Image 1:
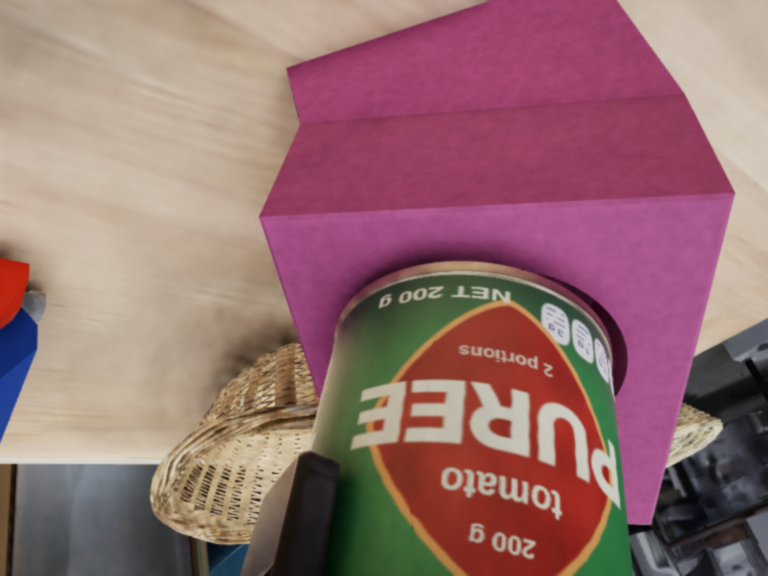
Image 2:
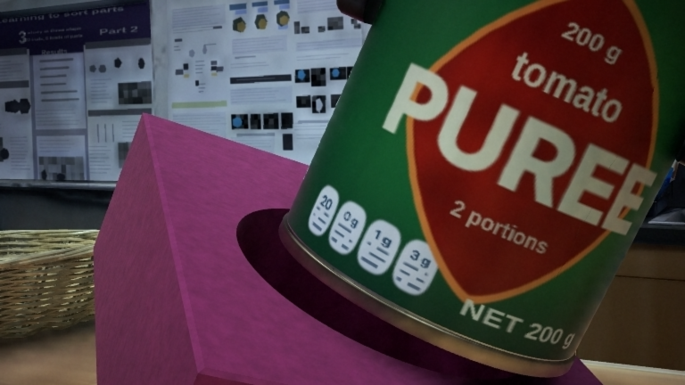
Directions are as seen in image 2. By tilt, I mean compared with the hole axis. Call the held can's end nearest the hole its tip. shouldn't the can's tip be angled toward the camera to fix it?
no
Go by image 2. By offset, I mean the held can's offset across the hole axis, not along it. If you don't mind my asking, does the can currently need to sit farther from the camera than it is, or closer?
farther
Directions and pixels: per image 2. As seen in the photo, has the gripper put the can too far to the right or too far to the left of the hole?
It has put it too far to the right.
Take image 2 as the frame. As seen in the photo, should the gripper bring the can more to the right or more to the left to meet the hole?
It should bring it more to the left.
